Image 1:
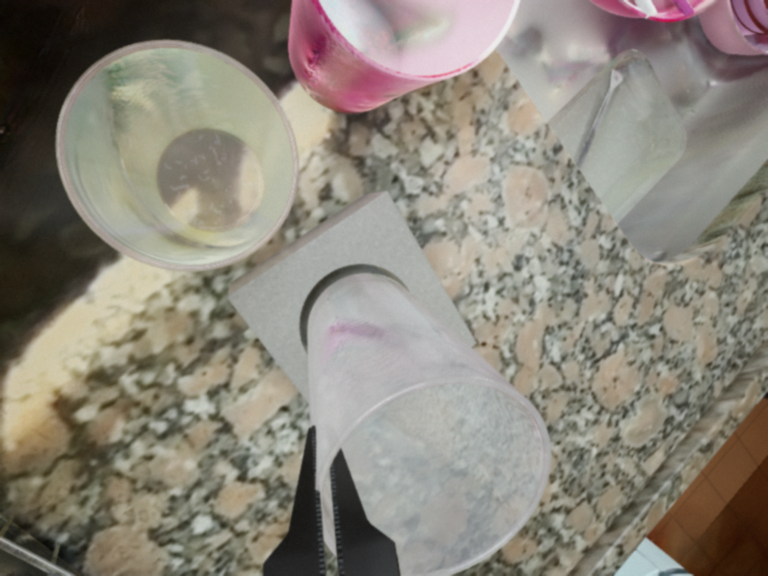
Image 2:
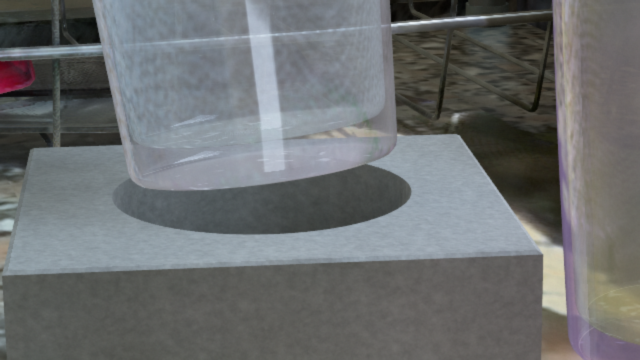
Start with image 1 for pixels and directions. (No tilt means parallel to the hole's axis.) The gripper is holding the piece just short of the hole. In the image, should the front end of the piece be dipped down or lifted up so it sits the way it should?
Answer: down
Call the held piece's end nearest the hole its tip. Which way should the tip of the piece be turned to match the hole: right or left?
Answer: Left
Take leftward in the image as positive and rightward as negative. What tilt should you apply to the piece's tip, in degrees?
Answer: 3.1°
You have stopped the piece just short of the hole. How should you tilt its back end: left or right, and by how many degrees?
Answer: Right, 3.1°
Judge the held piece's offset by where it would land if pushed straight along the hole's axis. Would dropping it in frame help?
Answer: Yes
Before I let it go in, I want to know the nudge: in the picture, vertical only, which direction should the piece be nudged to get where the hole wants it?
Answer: Down
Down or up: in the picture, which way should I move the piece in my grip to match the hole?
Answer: down
